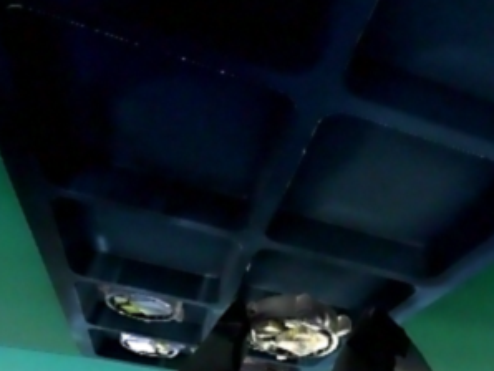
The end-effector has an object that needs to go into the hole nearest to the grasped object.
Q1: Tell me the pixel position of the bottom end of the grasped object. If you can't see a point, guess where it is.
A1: [294, 316]
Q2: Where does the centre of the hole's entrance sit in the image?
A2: [315, 298]
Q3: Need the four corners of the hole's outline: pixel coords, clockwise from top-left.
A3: [258, 245], [421, 286], [355, 335], [228, 308]
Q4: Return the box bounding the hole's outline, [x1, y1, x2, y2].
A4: [228, 245, 421, 335]
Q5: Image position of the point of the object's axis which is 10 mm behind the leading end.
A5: [291, 339]
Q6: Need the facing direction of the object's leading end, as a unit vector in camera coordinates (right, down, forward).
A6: [0.09, -0.77, 0.63]
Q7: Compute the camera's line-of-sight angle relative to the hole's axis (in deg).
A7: 66 degrees
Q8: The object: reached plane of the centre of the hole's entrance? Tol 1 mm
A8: no
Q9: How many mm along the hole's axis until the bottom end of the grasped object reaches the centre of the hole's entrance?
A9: 10 mm
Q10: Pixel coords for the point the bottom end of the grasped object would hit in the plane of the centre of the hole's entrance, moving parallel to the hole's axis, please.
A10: [297, 295]
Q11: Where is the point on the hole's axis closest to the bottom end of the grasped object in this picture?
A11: [313, 320]
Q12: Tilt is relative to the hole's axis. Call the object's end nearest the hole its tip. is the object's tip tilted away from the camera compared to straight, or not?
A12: yes
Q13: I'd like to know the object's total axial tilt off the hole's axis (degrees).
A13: 7 degrees
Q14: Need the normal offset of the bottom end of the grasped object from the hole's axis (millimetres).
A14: 8 mm
